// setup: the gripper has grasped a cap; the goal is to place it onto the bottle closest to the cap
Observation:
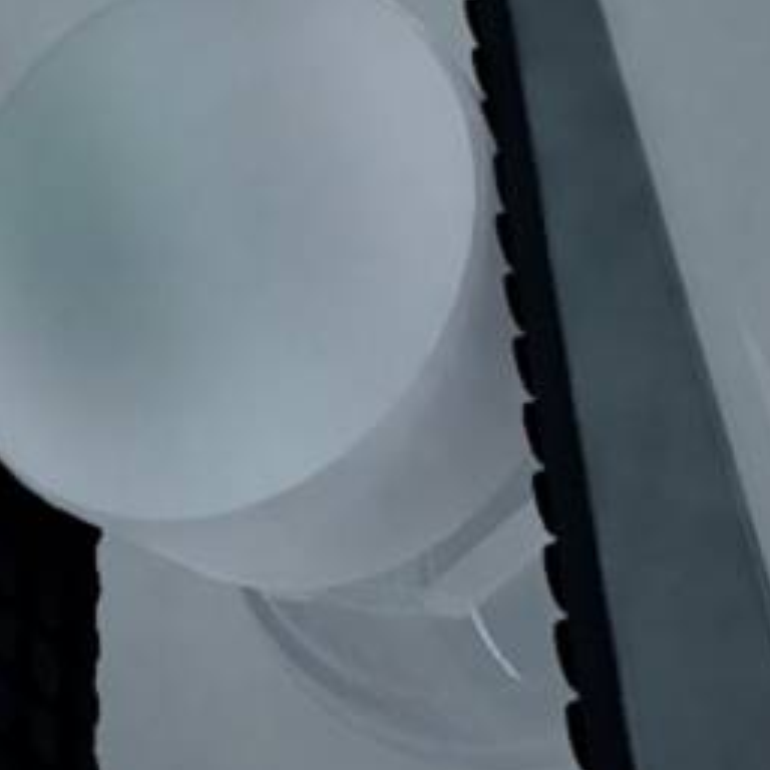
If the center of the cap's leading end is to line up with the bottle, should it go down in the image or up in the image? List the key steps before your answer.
Leading end at (323, 327), bottle at (366, 400)
Gap along the axis ≈ 5.3 mm
Pushed straight on, it lands at (338, 340)
Its miss has a component of 60.6 px up in the image
Scale that way ≈ 15.52 px/mm
Offset = 60.6 / 15.52 = 3.9 mm
Answer: Down
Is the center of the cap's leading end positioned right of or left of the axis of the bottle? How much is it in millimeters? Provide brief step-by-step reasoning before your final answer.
Leading end at (323, 327), bottle at (366, 400)
Gap along the axis ≈ 5.3 mm
Pushed straight on, it lands at (338, 340)
Its miss has a component of 28.1 px left
Scale that way ≈ 15.35 px/mm
Offset = 28.1 / 15.35 = 1.8 mm
Answer: Left, 1.8 mm
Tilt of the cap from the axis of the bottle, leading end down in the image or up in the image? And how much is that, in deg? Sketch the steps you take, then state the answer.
Leading end at (323, 327)
10 mm back along its center line: (258, 276)
If it were straight, that would be at (290, 300)
The difference has a component of 25.9 px up in the image
At about 17.1 px/mm, that's 25.9 / 17.1 = 1.5 mm
Its back end leans asin(1.5 / 10) = 9° that way, so its leading end points down in the image
Answer: Down, 9°
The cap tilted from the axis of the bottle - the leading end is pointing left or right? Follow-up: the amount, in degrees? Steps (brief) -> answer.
Leading end at (323, 327)
10 mm back along its center line: (258, 276)
If it were straight, that would be at (290, 300)
The difference has a component of 33.8 px left
At about 16.97 px/mm, that's 33.8 / 16.97 = 2.0 mm
Its back end leans asin(2.0 / 10) = 12° that way, so its leading end points right
Answer: Right, 12°
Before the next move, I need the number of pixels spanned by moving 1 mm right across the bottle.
15.4
